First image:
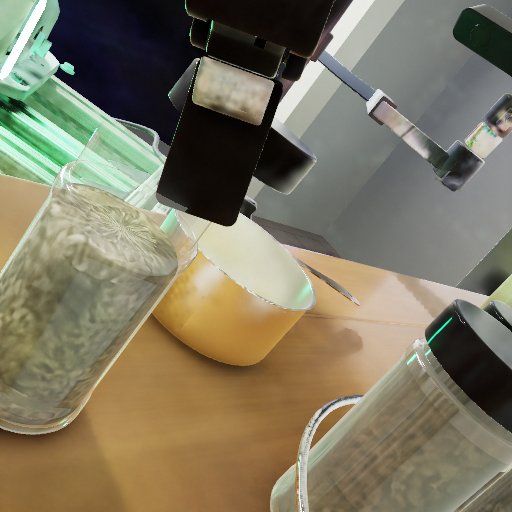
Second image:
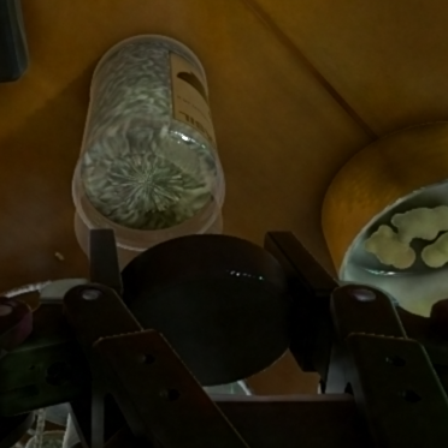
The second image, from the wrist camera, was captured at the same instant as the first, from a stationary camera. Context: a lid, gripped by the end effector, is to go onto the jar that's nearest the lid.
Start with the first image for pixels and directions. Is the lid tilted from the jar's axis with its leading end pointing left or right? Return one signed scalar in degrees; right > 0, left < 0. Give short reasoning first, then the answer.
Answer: Leading end at [230, 144]
10 mm back along its center line: [252, 116]
If it were straight, that would be at [250, 115]
The difference has a component of 2.0 px right
At about 3.54 px/mm, that's 2.0 / 3.54 = 0.6 mm
Its back end leans asin(0.6 / 10) = 3° that way, so its leading end points left
Answer: -3

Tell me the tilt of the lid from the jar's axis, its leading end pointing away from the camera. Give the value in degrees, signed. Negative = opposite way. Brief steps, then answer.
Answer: Leading end at [230, 144]
10 mm back along its center line: [252, 116]
If it were straight, that would be at [250, 115]
The difference has a component of 0.5 px farther from the camera
At about 0.61 px/mm, that's 0.5 / 0.61 = 0.8 mm
Its back end leans asin(0.8 / 10) = 5° that way, so its leading end points closer to the camera
Answer: -5

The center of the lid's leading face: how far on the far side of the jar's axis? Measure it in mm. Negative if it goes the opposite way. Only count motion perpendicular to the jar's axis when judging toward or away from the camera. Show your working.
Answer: The first image: leading end at [230, 144], jar at [135, 206]
The second image: leading end at [197, 296], jar at [147, 196]
Let g be the gap along the axis, d the offset away from the first image's camera, and s the offset to the right in the first image
s ≈ 11.9 mm
In the first image it looks 30.4 mm out along the axis: 0.92 g + 0.38 d - 0.01 s = 30.4
In the second image it looks 13.1 mm across the axis (right is positive): 1.0 d - 0.03 s = 13.1
Solving: g = 27.6 mm, d = 13.5 mm
Answer: 13.5
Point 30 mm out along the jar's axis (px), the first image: [194, 119]
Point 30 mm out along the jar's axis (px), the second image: [147, 266]
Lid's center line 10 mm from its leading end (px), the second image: [203, 326]
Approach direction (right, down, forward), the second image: [0.09, -0.56, 0.82]
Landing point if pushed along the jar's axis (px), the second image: [191, 230]
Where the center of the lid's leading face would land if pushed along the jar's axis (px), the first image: [179, 216]

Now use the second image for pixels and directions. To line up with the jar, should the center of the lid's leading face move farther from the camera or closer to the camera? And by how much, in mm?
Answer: 13.1 mm closer

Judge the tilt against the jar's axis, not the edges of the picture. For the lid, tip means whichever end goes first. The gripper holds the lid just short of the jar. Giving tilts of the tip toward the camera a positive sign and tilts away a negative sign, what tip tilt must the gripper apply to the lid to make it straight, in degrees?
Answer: -4°

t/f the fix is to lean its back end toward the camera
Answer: true
